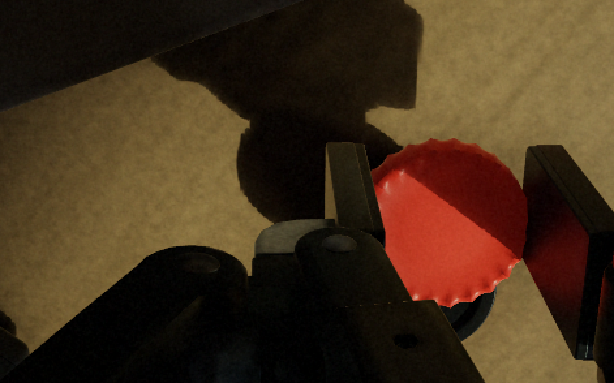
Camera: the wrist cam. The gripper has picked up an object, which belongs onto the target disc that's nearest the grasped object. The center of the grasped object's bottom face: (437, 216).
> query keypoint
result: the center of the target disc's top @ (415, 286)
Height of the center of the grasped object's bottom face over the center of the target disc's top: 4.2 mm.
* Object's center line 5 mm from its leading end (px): (442, 228)
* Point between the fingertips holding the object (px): (438, 192)
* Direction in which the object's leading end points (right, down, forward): [-0.05, -0.34, 0.94]
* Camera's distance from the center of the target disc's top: 18.9 cm
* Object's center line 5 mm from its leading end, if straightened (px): (438, 229)
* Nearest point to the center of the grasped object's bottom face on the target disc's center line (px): (415, 298)
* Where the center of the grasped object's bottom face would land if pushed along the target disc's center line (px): (437, 205)
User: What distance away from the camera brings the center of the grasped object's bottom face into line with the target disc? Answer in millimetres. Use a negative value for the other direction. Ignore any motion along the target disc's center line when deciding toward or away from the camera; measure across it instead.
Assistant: +18
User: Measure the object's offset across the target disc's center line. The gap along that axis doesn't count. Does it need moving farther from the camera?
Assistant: Yes.
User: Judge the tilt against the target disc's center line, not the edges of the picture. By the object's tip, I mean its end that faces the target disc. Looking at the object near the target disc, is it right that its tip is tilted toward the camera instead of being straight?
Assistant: No
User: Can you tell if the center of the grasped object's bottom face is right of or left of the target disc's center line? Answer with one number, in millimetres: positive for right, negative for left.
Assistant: +5
